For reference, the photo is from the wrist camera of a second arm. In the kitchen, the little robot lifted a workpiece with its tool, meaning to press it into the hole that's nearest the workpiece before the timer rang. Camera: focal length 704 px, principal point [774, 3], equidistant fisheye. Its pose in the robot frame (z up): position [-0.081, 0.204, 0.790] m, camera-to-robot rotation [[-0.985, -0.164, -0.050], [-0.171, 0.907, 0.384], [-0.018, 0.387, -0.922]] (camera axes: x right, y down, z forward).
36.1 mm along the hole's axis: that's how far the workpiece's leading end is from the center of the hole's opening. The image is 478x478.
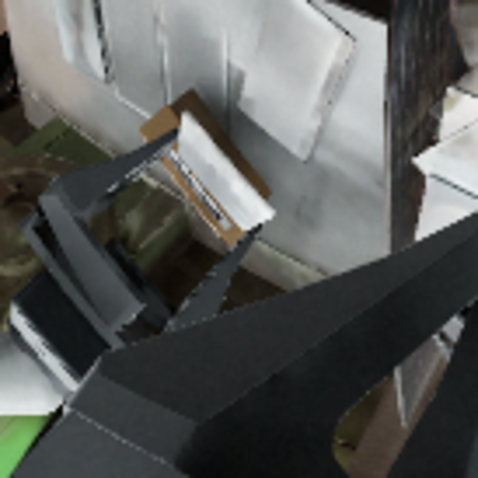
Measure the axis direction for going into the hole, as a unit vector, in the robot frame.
[0.69, 0.56, -0.47]
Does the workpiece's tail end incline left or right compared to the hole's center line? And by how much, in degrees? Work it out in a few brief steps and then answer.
Leading end at [211, 191]
50 mm back along its center line: [217, 181]
If it were straight, that would be at [218, 193]
The difference has a component of 2.0 px left
At about 1.78 px/mm, that's 2.0 / 1.78 = 1.1 mm
Its tail end leans asin(1.1 / 50) = 1° that way, so its leading end points right
Answer: Left, 1°
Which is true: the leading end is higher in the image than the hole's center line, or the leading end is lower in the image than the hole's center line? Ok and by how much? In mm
Lower, 1.8 mm
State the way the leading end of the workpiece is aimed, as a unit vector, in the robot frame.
[0.65, 0.65, -0.39]
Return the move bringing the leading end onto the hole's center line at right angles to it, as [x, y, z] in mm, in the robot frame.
[7.3, -5.2, 4.5]
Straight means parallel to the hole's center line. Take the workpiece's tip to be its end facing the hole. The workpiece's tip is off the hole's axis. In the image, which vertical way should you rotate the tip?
Up
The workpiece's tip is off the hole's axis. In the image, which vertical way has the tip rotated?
Down
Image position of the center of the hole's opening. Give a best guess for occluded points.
[193, 184]
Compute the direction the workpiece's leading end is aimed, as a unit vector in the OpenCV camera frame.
[-0.74, 0.33, 0.58]
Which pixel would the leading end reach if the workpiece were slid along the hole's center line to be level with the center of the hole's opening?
[207, 190]
